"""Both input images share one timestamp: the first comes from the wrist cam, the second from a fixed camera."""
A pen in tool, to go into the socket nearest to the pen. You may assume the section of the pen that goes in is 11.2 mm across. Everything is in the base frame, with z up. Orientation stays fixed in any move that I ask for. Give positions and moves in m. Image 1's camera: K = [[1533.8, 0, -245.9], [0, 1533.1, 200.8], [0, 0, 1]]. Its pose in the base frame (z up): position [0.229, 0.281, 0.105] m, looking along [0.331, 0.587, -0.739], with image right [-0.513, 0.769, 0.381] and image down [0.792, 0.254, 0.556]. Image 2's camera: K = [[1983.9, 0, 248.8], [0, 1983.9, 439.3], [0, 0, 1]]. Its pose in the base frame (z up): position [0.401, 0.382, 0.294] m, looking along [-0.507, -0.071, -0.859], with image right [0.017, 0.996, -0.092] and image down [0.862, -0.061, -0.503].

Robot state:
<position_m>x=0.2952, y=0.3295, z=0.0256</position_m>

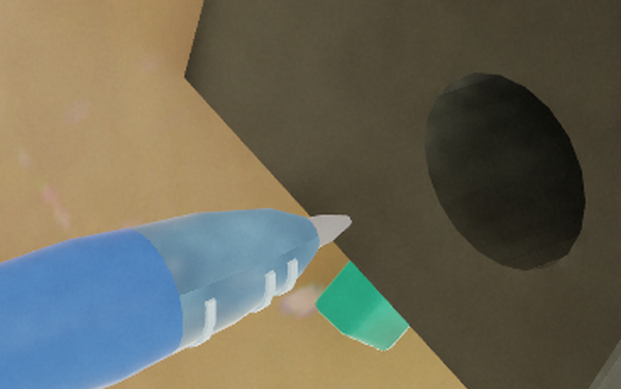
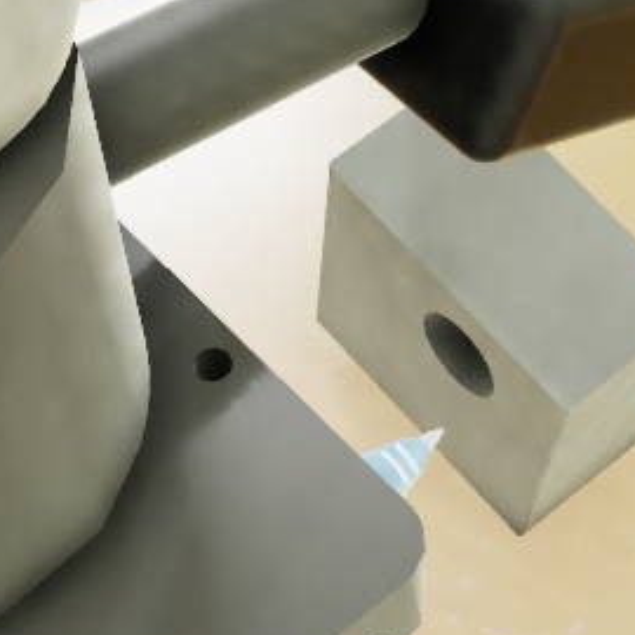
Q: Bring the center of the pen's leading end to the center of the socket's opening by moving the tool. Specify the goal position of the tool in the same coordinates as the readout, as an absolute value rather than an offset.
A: x=0.2855, y=0.3327, z=0.0312
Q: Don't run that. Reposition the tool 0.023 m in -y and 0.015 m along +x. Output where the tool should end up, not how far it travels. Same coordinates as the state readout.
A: x=0.3102, y=0.3065, z=0.0256
